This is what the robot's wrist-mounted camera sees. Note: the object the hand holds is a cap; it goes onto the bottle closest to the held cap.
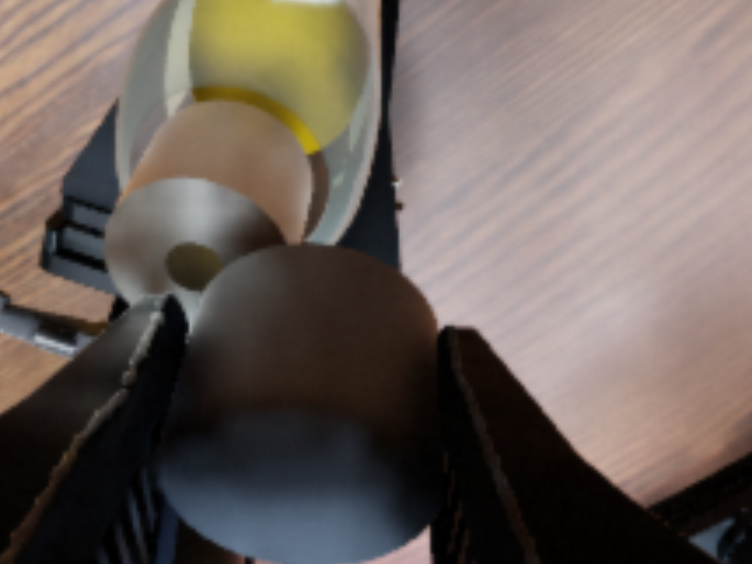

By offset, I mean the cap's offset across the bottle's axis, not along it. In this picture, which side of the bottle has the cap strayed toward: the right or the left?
It has strayed toward the right.
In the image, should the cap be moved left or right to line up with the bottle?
Left
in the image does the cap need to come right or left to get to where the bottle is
left
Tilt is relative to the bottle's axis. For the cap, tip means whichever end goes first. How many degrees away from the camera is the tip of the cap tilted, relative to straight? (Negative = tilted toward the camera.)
-2°
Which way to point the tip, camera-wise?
Away from the camera.
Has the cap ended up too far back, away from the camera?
Yes
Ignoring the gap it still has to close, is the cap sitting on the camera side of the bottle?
No
